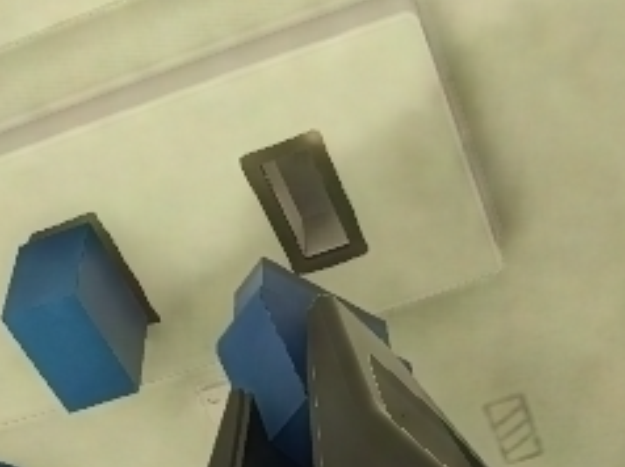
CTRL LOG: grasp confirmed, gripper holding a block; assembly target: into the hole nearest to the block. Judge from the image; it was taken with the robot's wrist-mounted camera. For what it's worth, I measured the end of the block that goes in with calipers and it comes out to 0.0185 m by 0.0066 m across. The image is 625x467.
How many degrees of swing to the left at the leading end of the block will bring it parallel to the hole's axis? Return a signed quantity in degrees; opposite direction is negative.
1

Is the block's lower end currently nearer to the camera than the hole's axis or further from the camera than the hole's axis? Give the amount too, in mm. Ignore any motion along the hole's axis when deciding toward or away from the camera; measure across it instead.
5.6 mm nearer

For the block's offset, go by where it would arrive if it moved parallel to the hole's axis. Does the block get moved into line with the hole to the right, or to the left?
right

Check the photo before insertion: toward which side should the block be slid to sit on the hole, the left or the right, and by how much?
The right, 0.9 mm

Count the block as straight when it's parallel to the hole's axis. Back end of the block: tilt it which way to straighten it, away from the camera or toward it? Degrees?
Away from the camera, 8°

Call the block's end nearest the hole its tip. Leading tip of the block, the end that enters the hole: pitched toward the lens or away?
Away

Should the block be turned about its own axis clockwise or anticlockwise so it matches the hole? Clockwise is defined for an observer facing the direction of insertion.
clockwise
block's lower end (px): (311, 308)
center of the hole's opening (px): (306, 207)
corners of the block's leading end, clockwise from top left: (262, 255), (386, 321), (356, 357), (233, 293)
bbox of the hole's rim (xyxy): [259, 148, 351, 261]
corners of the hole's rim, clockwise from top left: (259, 164), (308, 148), (351, 246), (305, 261)
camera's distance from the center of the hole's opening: 16.3 cm
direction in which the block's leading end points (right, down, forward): [-0.08, -0.42, 0.91]
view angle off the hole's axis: 36°
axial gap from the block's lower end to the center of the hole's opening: 28.9 mm
